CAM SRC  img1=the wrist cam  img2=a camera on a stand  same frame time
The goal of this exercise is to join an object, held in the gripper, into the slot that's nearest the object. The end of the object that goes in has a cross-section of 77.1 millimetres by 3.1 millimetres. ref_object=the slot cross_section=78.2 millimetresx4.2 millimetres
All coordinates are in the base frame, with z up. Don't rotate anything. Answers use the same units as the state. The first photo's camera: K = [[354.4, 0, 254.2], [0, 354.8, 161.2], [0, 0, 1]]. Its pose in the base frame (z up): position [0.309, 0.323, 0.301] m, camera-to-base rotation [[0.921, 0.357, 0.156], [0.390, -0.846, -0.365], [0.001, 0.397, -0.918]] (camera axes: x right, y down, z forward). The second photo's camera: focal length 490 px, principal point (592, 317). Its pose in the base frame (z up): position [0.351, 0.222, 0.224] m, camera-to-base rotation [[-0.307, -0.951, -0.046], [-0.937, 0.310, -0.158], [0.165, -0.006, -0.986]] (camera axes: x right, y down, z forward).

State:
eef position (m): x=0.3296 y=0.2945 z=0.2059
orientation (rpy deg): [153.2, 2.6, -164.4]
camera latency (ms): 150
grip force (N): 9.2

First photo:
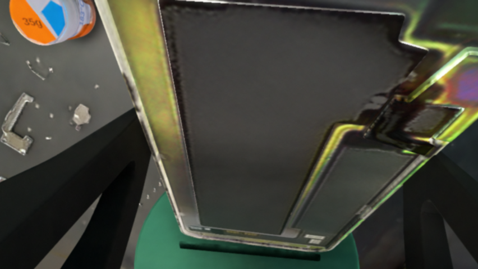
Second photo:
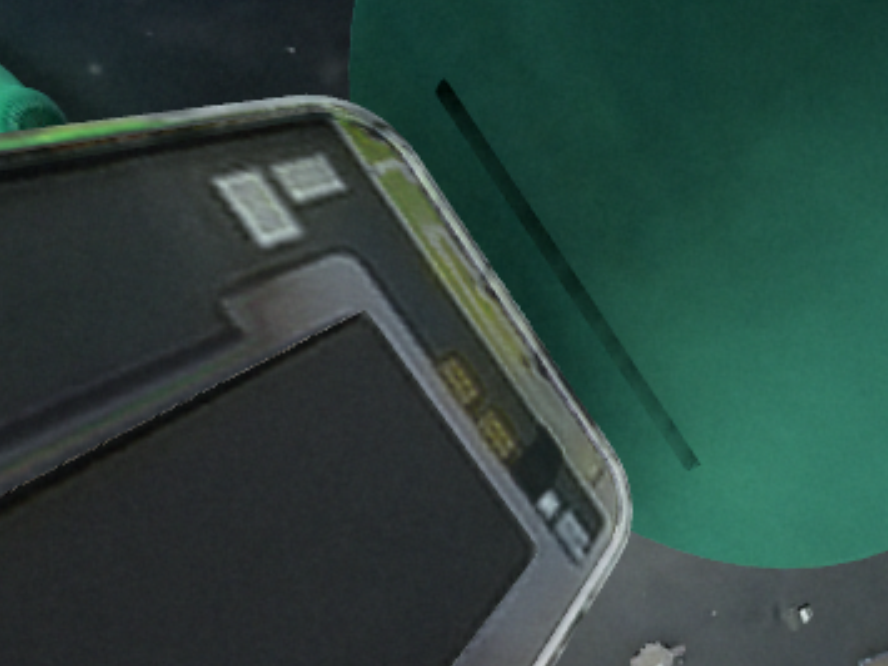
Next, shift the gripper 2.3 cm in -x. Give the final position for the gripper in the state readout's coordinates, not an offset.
x=0.3066 y=0.2945 z=0.2059
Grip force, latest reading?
9.2 N
